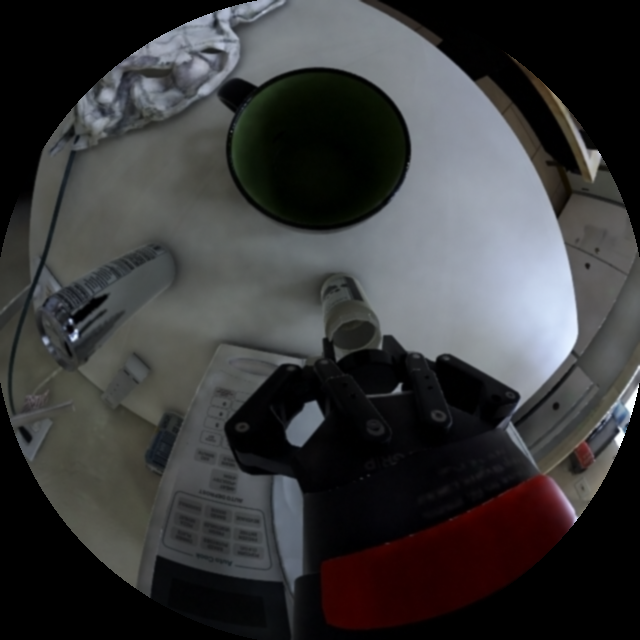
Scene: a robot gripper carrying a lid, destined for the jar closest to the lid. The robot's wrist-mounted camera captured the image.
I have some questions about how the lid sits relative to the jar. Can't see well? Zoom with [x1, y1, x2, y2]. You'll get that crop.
[270, 290, 410, 430]
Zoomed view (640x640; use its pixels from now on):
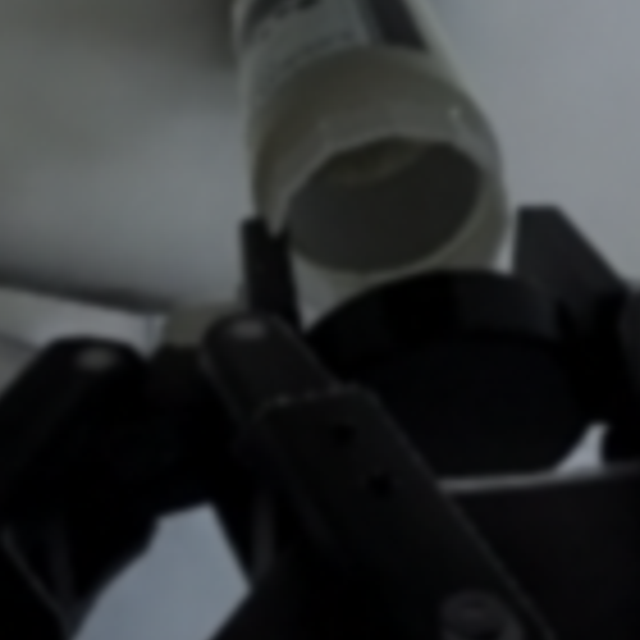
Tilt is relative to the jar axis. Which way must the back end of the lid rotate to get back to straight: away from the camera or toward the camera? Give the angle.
Toward the camera, 7°
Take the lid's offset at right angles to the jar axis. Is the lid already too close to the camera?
No
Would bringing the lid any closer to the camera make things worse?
No
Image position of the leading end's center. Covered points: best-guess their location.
(432, 374)
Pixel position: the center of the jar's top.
(392, 234)
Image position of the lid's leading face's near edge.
(403, 274)
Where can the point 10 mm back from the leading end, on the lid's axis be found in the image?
(443, 428)
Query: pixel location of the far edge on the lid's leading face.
(454, 453)
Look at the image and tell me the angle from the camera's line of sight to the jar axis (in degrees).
37
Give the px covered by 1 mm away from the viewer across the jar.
5.1
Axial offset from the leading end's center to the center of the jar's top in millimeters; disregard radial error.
20.6 mm
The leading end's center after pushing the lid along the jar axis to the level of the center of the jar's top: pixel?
(408, 287)
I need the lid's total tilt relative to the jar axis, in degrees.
7
